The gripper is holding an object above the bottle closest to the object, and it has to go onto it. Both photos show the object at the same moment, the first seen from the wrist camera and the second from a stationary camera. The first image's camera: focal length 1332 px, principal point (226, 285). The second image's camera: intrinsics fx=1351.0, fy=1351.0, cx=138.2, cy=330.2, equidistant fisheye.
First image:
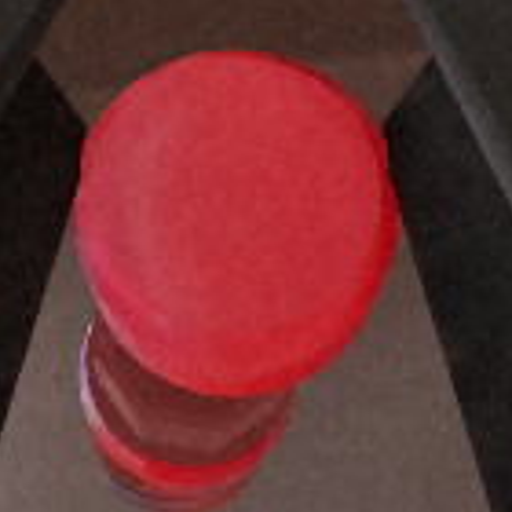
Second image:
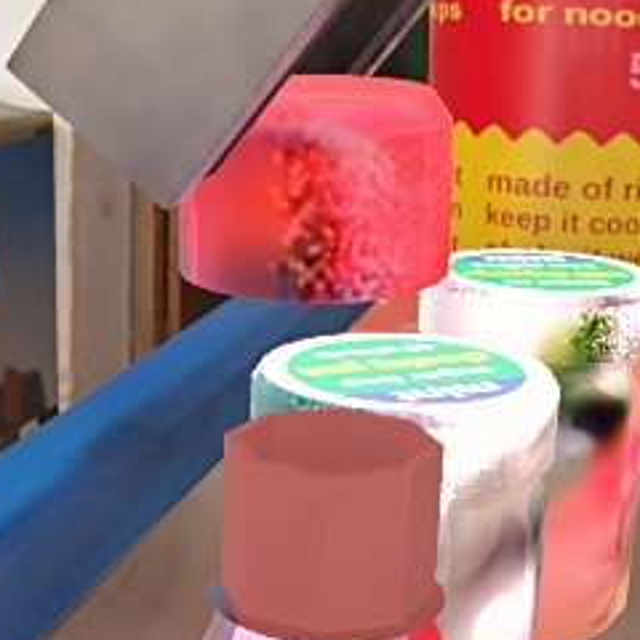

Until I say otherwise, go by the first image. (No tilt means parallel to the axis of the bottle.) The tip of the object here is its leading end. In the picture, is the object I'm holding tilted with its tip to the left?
No
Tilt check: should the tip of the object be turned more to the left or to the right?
left
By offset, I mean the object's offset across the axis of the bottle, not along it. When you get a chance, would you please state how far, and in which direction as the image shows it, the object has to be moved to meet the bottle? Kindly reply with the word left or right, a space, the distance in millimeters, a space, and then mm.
left 3.1 mm
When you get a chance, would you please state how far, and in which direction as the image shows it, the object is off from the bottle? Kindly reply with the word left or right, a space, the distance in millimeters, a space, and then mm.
right 3.1 mm
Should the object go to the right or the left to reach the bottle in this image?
The left
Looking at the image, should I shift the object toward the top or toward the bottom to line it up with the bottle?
Shift it toward the bottom of the image.
